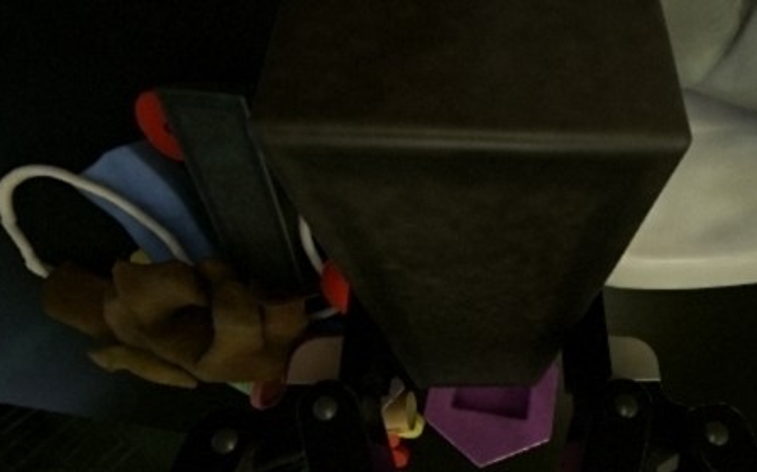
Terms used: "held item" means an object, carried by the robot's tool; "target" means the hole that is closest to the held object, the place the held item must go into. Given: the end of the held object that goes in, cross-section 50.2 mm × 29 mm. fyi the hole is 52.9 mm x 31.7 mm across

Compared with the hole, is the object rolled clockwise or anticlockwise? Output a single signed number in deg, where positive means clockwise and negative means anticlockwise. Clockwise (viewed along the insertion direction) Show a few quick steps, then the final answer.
Across its leading end, its midline runs from (419, 355) to (536, 354)
Matched to the hole, that would run from (420, 345) to (536, 365)
So it's rolled about 10° anticlockwise
=> -10
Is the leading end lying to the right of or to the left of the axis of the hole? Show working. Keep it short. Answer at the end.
Leading end at (478, 355), hole at (492, 391)
Gap along the axis ≈ 103.1 mm
Pushed straight in, it lands at (477, 403)
Its miss has a component of 15.4 px to the left
Scale that way ≈ 1.48 px/mm
Offset = 15.4 / 1.48 = 10.4 mm
=> Left
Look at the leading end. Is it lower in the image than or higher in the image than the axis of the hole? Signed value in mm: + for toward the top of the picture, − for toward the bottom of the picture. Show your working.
Leading end at (478, 355), hole at (492, 391)
Gap along the axis ≈ 103.1 mm
Pushed straight in, it lands at (477, 403)
Its miss has a component of 12.5 px toward the bottom of the picture
Scale that way ≈ 1.46 px/mm
Offset = 12.5 / 1.46 = 8.6 mm
=> -8.6
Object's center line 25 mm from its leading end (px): (478, 334)
